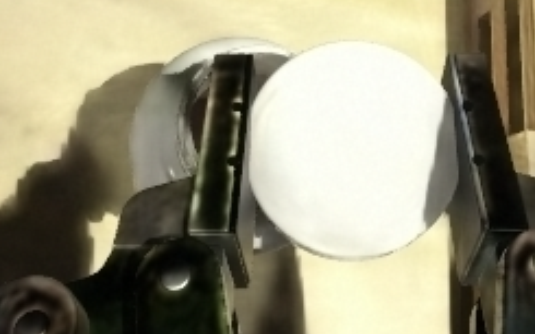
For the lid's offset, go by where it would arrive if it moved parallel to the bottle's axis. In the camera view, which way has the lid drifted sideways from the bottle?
To the right

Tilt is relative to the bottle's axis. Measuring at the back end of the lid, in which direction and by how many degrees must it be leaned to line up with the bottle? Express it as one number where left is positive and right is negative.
-16°

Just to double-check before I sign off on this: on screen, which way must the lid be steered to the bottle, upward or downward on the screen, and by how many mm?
Upward, 8.5 mm

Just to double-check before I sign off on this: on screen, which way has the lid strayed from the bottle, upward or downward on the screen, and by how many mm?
Downward, 8.5 mm

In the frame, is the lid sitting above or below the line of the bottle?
Below
